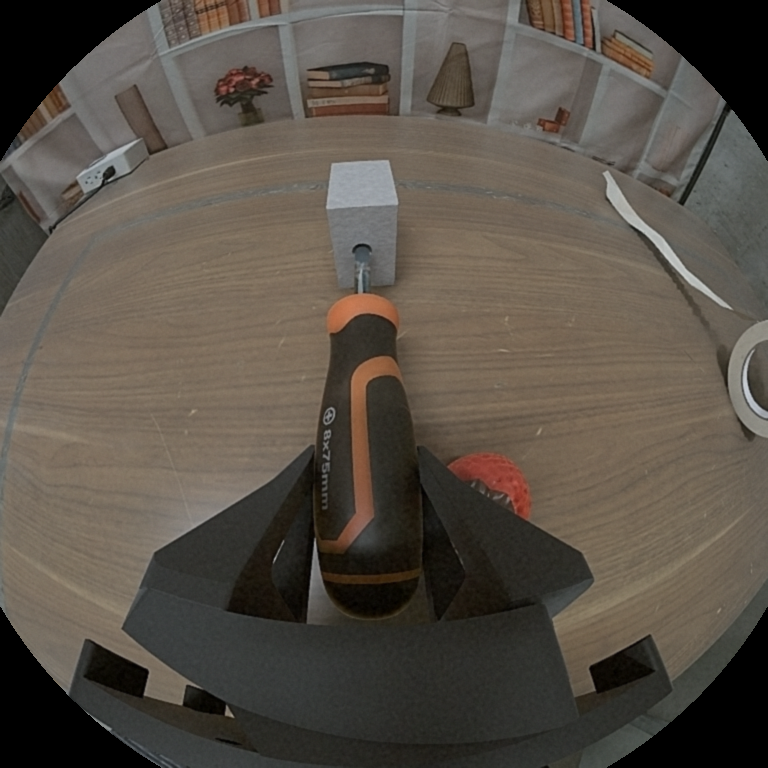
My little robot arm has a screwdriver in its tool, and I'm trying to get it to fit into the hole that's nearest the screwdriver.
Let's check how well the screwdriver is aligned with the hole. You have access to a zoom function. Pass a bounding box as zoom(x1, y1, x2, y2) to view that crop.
zoom(330, 190, 430, 290)
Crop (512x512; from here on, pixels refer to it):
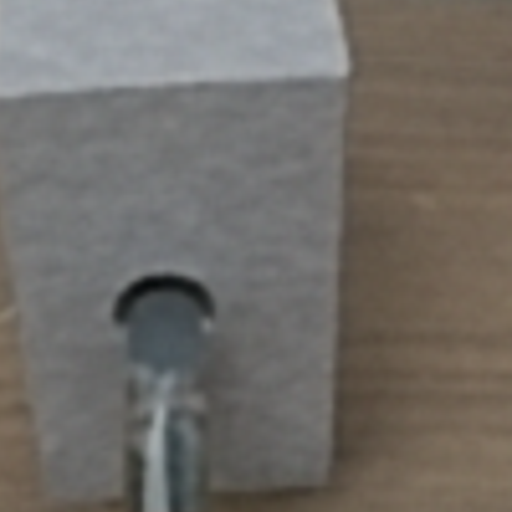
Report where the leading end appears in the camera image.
(165, 318)
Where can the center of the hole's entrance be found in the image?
(164, 312)
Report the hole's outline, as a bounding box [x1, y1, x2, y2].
[113, 273, 215, 349]
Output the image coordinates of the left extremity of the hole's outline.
(113, 315)
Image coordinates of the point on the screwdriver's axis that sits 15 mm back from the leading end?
(166, 404)
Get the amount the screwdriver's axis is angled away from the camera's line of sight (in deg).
37
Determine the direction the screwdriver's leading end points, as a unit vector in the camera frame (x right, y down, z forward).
[-0.05, -0.88, 0.47]
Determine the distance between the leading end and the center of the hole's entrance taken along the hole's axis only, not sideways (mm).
2
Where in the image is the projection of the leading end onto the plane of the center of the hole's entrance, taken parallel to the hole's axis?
(164, 309)
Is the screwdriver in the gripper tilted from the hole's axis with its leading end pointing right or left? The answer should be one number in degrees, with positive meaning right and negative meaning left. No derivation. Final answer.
+1
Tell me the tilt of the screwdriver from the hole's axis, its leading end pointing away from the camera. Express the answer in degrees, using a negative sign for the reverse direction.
+4
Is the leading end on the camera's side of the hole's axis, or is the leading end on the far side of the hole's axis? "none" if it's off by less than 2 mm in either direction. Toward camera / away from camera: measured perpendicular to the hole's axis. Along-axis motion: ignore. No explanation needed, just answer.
none
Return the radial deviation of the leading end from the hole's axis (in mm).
0
